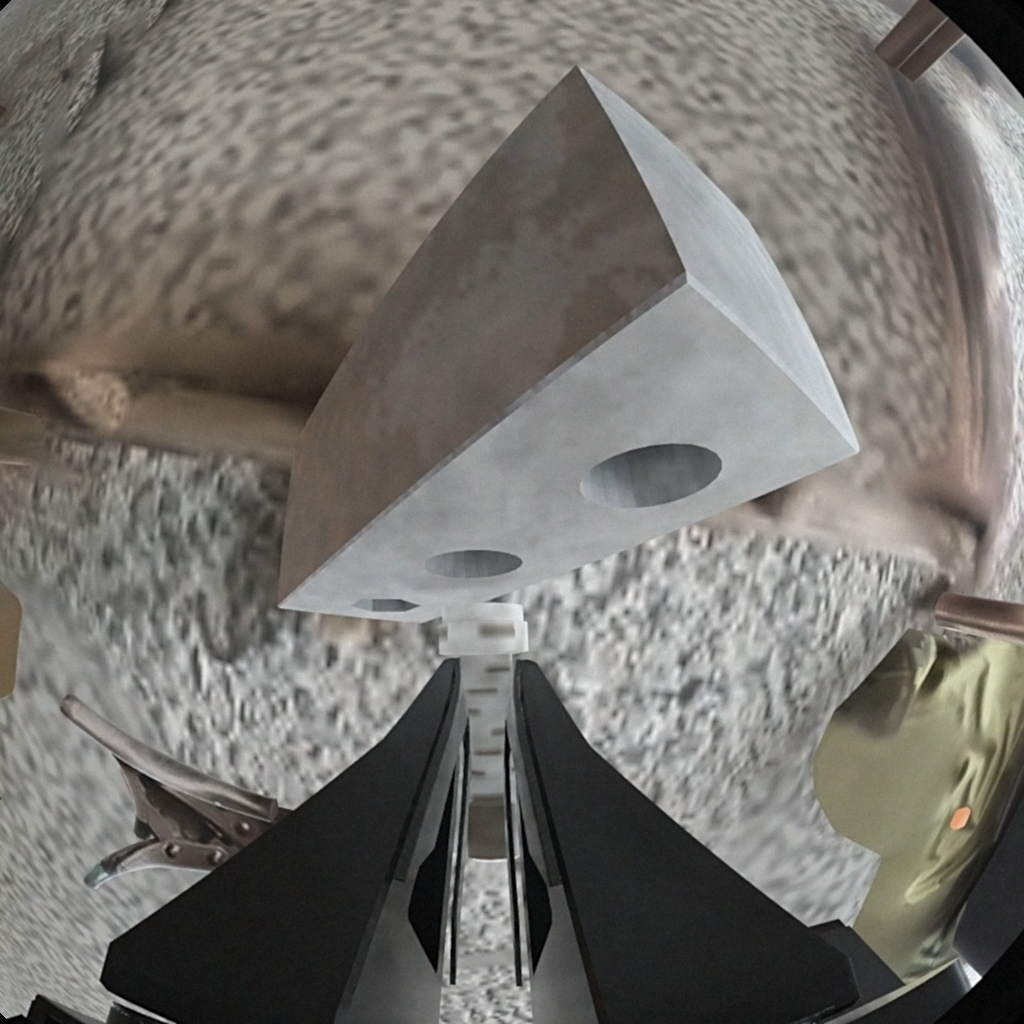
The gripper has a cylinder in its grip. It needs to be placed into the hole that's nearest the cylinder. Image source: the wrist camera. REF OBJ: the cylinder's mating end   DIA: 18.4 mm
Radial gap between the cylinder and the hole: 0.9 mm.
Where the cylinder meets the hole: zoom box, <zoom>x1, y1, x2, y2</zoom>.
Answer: <zoom>260, 490, 770, 1000</zoom>
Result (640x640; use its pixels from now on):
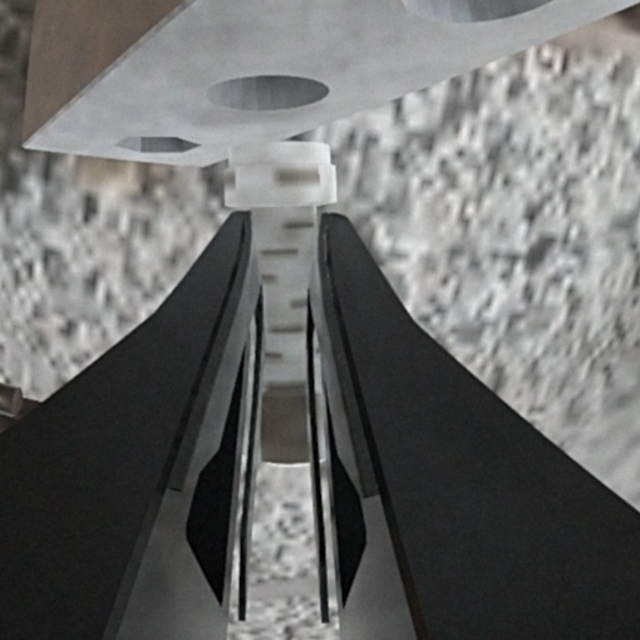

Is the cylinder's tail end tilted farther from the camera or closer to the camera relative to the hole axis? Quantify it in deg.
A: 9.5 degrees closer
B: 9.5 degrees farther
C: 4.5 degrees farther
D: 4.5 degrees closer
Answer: C

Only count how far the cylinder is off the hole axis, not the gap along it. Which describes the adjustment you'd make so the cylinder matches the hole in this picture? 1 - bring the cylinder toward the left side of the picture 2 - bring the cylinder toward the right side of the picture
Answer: 1

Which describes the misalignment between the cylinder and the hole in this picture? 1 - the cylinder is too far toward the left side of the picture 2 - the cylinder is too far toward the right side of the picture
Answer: 2

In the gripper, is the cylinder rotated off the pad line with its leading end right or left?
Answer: Left

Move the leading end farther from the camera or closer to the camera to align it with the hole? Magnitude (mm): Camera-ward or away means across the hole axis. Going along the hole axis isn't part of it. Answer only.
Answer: Closer, 6.6 mm

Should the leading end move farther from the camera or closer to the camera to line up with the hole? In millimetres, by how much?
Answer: Closer, 6.6 mm

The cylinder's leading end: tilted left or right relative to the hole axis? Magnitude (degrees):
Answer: Right, 0.5 degrees

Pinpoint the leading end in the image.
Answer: (278, 145)

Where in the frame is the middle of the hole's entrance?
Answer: (267, 94)

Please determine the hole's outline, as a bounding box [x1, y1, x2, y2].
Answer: [204, 75, 329, 110]

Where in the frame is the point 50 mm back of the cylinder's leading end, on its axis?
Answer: (292, 433)

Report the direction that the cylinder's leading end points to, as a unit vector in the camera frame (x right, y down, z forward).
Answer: [-0.05, -0.95, 0.31]

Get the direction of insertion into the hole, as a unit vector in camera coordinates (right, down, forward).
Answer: [-0.06, -0.92, 0.38]

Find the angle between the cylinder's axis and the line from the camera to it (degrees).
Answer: 83.0 degrees

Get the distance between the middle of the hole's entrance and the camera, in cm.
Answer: 10.0 cm

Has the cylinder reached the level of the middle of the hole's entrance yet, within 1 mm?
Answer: No

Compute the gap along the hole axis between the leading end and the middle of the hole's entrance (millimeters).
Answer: 7.1 mm

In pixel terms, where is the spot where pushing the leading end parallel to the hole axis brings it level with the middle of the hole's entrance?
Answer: (276, 105)

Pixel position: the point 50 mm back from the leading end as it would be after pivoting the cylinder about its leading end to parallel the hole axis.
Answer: (295, 439)
